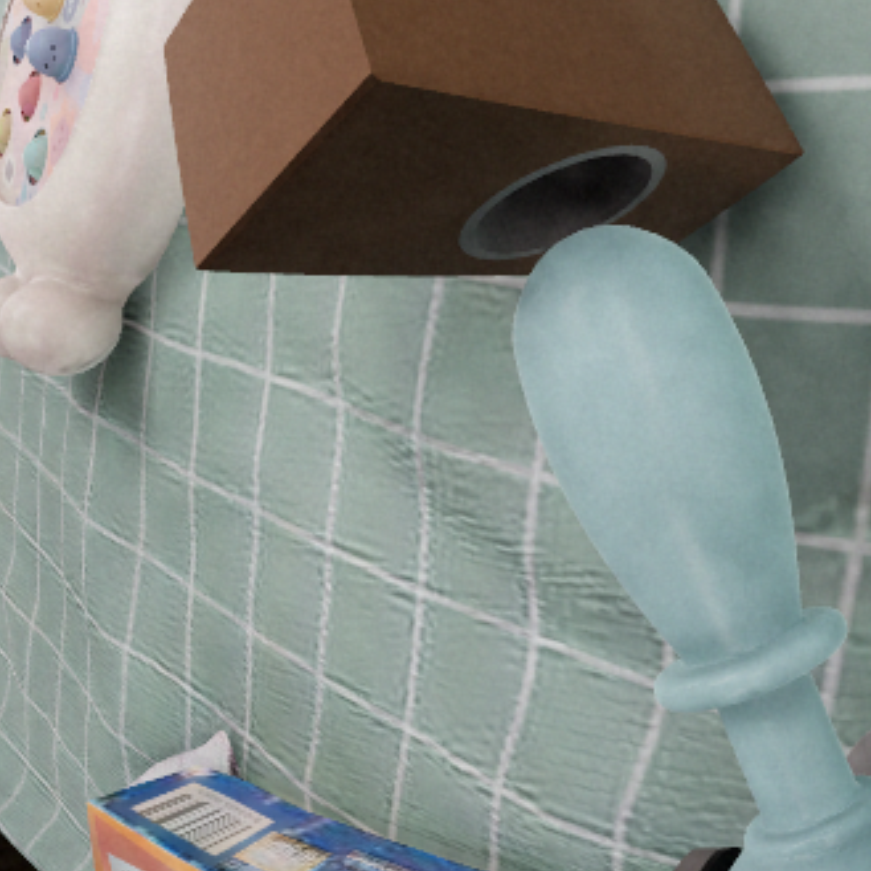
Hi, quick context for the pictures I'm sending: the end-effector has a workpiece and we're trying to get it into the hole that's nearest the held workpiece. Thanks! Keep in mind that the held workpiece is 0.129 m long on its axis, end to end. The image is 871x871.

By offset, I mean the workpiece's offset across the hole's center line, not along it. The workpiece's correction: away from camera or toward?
Away from the camera.
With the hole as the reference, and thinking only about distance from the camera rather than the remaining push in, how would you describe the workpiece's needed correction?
Further from the camera
